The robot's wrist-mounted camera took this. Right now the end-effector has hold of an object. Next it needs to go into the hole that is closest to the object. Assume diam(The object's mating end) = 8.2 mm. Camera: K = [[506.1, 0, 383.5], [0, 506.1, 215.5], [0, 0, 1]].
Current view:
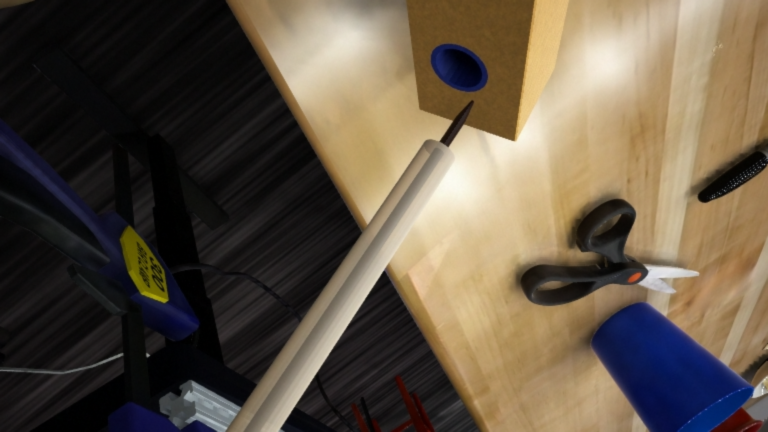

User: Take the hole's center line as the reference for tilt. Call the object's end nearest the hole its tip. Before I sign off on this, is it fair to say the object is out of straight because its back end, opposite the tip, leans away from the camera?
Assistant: Yes
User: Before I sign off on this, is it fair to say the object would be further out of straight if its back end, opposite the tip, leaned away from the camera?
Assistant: Yes
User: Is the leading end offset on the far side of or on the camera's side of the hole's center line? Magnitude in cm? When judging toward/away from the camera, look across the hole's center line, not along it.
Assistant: 1.06 cm to the camera's side
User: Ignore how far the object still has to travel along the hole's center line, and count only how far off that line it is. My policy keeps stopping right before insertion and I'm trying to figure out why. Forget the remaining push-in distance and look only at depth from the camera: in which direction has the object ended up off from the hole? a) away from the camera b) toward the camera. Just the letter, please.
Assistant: b
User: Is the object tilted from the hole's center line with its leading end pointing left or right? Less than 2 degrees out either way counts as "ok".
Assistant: Right
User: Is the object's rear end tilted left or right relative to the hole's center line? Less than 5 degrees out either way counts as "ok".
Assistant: ok
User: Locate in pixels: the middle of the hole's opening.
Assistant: [458, 68]
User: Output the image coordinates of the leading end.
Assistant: [472, 101]
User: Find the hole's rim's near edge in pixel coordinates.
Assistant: [467, 53]
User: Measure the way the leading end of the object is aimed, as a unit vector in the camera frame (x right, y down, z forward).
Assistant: [0.53, -0.78, 0.31]
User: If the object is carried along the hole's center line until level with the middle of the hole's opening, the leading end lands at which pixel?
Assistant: [497, 59]
